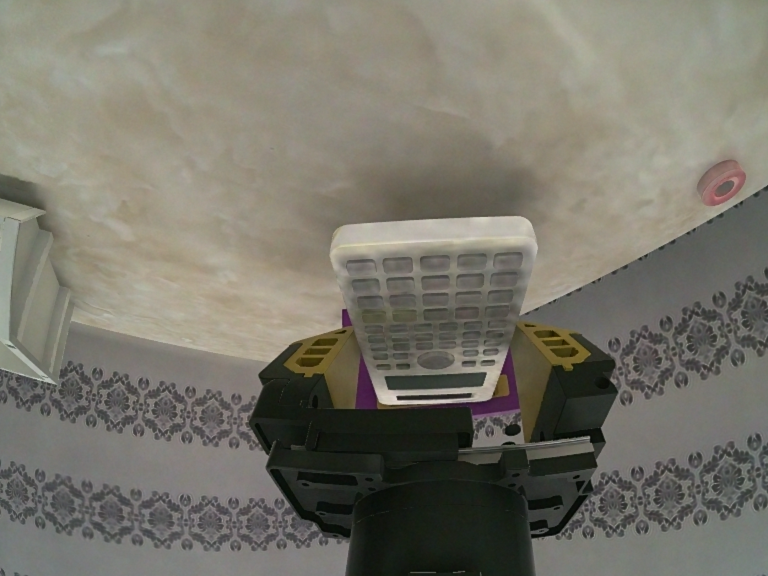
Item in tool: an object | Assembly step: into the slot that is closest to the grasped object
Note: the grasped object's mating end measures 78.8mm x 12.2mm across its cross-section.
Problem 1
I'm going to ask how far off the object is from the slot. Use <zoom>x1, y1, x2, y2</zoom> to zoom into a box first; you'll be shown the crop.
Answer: <zoom>270, 190, 550, 470</zoom>
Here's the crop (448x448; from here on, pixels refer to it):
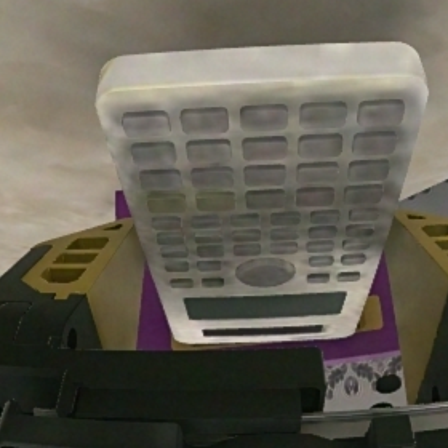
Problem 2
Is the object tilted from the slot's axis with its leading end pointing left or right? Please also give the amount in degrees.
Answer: left, 1°
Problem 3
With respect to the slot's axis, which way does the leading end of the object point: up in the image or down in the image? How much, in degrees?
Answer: down, 11°
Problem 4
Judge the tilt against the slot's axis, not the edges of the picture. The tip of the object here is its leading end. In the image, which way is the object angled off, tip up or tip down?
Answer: Tip down
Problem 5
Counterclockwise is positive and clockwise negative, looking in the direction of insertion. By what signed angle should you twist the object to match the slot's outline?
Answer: +4°
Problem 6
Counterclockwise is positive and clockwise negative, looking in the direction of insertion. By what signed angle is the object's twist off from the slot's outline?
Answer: -4°
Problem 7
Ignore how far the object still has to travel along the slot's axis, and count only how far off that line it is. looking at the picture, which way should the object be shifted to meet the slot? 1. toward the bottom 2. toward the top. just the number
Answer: 2
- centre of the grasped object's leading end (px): (264,330)
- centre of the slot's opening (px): (276,324)
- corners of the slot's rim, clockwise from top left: (187,318), (362,299), (366,328), (189,347)
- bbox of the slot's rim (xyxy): [187, 299, 366, 347]
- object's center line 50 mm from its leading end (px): (264,283)
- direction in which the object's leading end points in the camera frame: [0.12, 0.60, 0.79]
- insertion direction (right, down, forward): [0.14, 0.44, 0.89]
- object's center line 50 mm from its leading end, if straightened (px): (263,307)
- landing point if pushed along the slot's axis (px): (264,330)
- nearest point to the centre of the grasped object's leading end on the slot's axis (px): (276,324)
